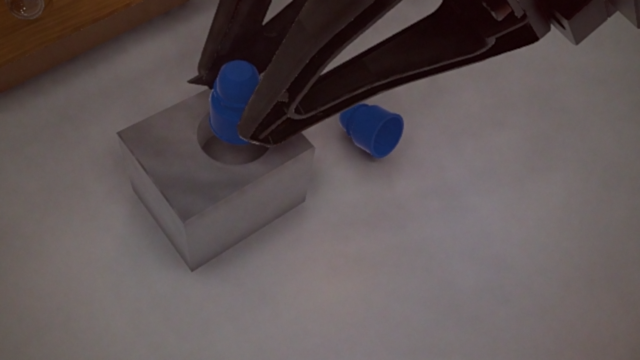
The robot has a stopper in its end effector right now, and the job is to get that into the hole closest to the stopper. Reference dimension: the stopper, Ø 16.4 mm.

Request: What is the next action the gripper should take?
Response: It's lined up and straight, so push it straight in.
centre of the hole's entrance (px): [235, 133]
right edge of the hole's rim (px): [273, 134]
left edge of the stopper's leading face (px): [209, 120]
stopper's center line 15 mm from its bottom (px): [238, 84]
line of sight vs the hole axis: 37 degrees
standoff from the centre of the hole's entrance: 4.1 mm
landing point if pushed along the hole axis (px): [239, 129]
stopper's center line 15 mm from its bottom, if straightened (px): [239, 84]
